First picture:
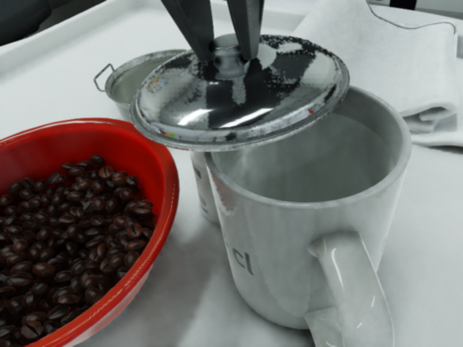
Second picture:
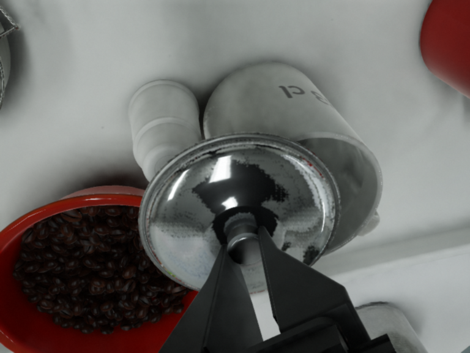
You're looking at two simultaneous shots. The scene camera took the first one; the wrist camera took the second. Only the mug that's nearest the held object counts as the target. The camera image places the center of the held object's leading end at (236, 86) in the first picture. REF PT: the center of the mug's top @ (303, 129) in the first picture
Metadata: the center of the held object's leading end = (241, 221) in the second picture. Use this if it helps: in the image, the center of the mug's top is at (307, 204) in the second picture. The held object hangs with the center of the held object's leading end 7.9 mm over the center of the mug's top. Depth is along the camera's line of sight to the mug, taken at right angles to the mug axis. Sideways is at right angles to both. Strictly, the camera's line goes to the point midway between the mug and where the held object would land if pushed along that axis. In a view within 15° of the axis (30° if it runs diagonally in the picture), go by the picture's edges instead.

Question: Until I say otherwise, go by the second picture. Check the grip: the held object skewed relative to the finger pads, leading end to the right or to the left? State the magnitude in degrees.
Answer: Right, 0.8°
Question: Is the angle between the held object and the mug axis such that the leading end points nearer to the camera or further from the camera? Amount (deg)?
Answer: Further, 2.3°
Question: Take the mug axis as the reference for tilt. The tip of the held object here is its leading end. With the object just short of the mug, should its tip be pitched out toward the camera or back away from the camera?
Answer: Out toward the camera
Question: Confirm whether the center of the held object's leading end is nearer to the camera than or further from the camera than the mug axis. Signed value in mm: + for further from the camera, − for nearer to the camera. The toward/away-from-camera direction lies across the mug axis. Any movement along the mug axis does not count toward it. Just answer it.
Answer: -13.7
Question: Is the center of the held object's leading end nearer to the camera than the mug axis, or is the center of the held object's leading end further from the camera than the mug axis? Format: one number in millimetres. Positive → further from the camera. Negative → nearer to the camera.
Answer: -13.7
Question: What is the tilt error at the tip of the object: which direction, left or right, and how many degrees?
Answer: Right, 4.2°
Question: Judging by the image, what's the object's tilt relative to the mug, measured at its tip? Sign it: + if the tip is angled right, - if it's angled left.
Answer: 4.2°
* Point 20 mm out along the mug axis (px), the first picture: (304, 85)
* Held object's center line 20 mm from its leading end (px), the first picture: (228, 41)
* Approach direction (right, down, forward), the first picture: [0.11, 0.71, 0.69]
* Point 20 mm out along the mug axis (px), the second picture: (321, 230)
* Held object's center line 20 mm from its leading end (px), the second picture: (246, 250)
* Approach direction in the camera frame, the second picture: [-0.19, -0.53, 0.82]
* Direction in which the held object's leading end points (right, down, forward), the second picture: [-0.11, -0.53, 0.84]
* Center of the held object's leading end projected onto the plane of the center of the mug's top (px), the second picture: (238, 211)
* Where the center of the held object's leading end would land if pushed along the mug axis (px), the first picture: (238, 102)
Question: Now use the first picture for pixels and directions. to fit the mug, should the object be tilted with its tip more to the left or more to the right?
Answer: left
